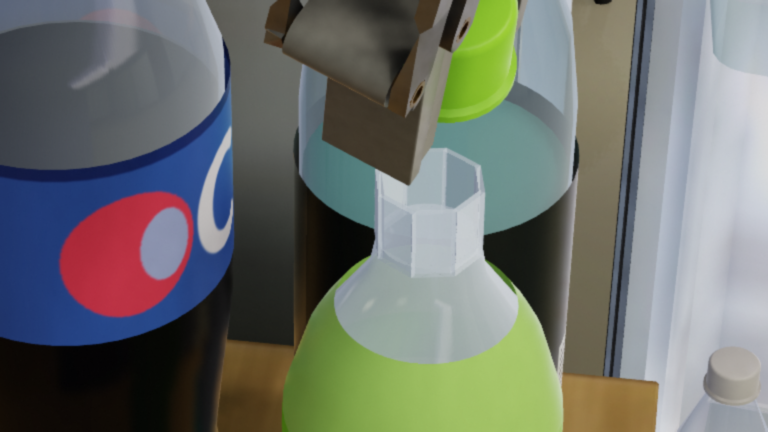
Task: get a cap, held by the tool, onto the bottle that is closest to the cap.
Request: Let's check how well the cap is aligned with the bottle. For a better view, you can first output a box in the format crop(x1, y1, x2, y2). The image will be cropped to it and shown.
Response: crop(200, 0, 630, 430)
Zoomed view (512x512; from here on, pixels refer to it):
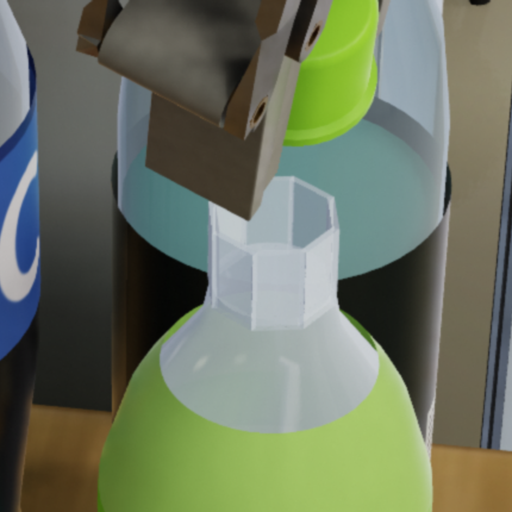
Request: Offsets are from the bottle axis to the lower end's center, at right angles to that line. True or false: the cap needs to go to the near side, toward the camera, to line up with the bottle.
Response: False
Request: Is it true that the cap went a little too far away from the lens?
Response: No
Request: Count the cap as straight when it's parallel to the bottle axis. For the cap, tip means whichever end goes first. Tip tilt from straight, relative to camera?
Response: 17° away from the camera.
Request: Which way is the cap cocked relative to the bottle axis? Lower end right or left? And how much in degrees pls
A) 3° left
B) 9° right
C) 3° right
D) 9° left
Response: A
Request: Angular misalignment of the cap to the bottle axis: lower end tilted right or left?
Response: Left
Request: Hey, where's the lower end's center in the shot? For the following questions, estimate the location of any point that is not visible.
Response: [289, 76]
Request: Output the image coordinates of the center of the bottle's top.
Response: [273, 214]
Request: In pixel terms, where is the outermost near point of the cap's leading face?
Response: [285, 146]
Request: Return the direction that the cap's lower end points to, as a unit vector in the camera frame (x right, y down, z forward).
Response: [-0.05, 0.57, 0.82]
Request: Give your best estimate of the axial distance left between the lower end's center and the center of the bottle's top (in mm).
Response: 38.2 mm
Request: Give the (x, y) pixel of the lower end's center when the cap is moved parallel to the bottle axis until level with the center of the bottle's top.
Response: [283, 235]
